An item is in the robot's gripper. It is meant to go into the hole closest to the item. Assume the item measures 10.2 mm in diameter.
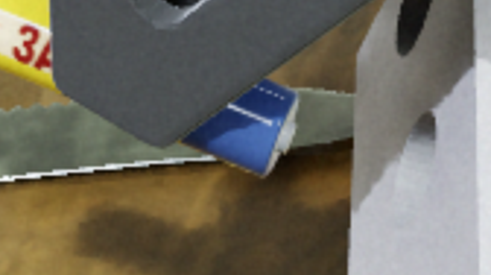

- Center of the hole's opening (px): (414, 170)
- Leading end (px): (290, 139)
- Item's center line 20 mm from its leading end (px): (123, 70)
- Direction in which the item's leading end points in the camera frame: [0.92, 0.38, -0.08]
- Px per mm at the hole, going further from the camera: 2.5
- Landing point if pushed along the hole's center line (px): (414, 169)
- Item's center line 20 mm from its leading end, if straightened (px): (113, 94)
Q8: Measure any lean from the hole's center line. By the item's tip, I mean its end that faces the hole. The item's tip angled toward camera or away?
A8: toward
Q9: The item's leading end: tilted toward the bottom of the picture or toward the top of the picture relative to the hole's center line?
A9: Down
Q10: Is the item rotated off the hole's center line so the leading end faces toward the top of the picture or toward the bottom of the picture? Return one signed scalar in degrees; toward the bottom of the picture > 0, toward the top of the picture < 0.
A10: 8
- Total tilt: 19 degrees
